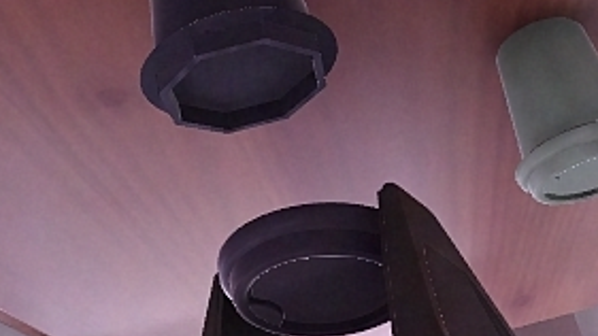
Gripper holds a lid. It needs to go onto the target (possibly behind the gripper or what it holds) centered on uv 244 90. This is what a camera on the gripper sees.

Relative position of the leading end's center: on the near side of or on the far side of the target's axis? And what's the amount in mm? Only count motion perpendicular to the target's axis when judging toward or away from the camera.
far side, 12 mm
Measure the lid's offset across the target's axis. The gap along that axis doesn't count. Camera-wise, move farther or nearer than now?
Nearer
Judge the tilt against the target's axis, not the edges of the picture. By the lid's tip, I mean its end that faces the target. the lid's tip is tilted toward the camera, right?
no
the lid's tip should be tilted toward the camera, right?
yes
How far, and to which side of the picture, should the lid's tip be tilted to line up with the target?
9° to the left
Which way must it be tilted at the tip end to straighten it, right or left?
left
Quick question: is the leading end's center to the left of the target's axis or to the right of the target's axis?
right
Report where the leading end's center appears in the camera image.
[321, 260]
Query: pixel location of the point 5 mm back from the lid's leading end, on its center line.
[323, 286]
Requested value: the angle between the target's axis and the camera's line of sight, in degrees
59°
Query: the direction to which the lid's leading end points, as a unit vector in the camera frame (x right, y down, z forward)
[-0.04, -0.78, 0.62]
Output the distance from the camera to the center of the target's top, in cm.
15.8 cm
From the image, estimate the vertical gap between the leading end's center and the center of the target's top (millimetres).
30 mm
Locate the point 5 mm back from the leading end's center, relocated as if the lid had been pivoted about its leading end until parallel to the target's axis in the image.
[328, 287]
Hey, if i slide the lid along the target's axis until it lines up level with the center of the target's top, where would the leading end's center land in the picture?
[285, 115]
